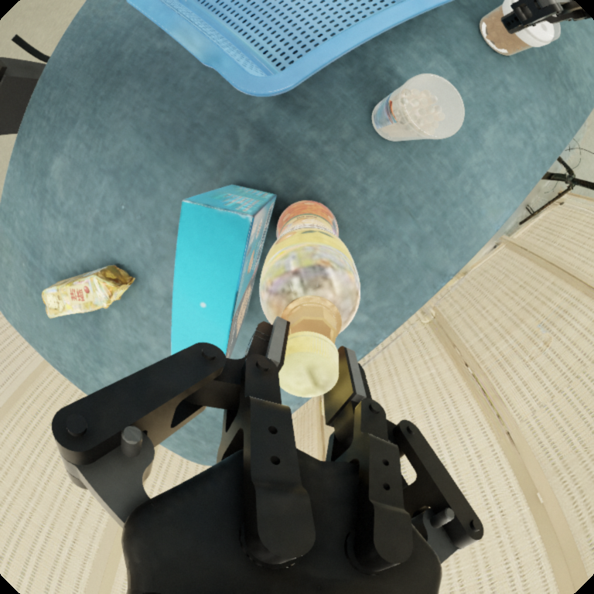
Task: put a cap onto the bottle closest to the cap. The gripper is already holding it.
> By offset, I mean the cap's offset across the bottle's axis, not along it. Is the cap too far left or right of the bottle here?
left
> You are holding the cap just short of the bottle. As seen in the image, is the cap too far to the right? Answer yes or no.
No
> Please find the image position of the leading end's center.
[307, 356]
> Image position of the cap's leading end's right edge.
[338, 357]
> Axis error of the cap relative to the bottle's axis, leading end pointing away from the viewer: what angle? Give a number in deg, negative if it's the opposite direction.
-1
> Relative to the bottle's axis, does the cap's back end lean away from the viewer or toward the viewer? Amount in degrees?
Away, 1°
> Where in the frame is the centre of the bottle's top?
[311, 337]
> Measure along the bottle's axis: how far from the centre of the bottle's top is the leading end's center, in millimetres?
3.2 mm
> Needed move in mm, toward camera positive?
9.1 mm
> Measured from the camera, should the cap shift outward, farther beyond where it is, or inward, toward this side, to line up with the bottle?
Inward
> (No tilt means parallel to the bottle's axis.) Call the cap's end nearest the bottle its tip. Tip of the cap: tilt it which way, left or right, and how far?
3° to the left
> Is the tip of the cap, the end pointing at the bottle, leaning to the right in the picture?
Yes
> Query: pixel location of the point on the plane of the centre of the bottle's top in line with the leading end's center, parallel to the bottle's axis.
[307, 352]
